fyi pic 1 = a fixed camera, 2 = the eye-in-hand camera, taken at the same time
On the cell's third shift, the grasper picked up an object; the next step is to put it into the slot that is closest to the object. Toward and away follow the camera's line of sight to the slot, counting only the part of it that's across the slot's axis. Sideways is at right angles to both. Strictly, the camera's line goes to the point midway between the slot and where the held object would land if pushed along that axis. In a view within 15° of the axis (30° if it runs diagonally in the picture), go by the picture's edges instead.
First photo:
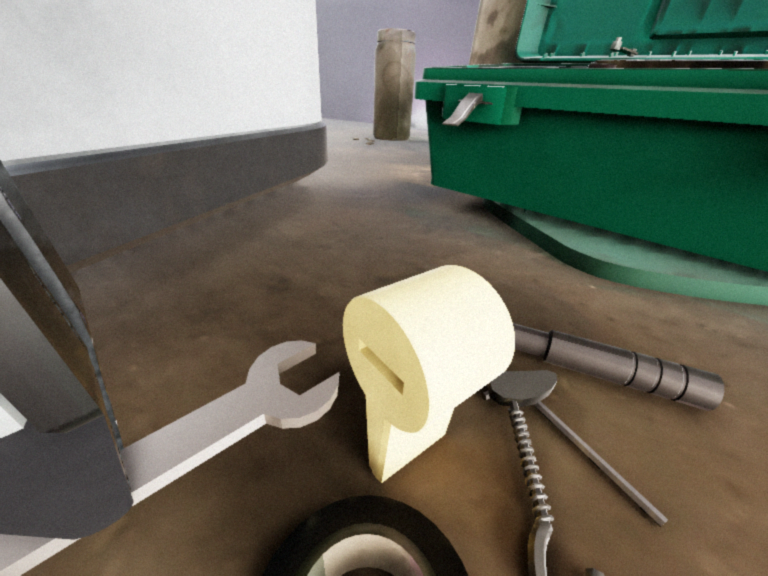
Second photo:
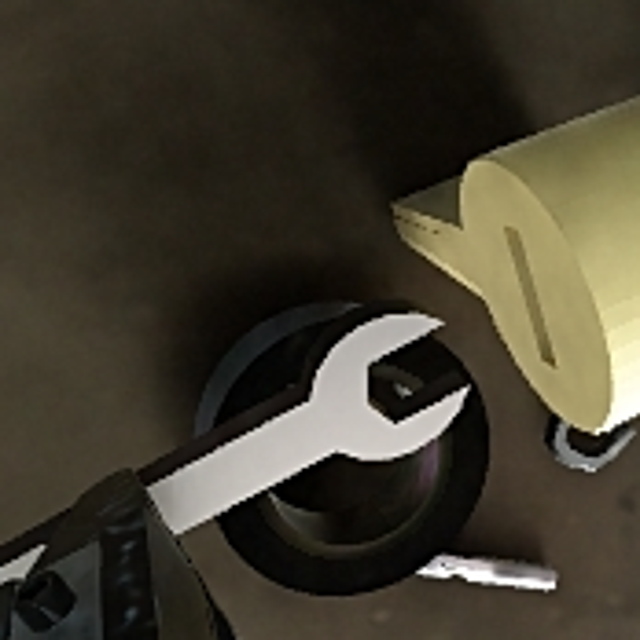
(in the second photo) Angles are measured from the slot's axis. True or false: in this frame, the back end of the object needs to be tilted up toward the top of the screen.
True

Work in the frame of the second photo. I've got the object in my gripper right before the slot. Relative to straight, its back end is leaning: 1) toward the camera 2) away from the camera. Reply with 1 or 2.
2

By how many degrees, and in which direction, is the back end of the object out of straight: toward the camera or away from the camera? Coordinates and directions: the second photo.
4°, away from the camera

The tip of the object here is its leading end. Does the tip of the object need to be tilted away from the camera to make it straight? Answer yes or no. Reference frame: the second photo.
yes

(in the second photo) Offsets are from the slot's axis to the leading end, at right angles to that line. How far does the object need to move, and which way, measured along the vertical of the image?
2 mm toward the top

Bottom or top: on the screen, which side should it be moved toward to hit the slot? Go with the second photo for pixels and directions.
top

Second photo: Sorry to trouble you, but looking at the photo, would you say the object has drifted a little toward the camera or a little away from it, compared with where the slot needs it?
toward

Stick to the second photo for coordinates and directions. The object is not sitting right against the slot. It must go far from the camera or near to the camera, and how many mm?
Far from the camera, by 8 mm.

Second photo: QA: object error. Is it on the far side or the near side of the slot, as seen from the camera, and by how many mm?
Near side, 8 mm
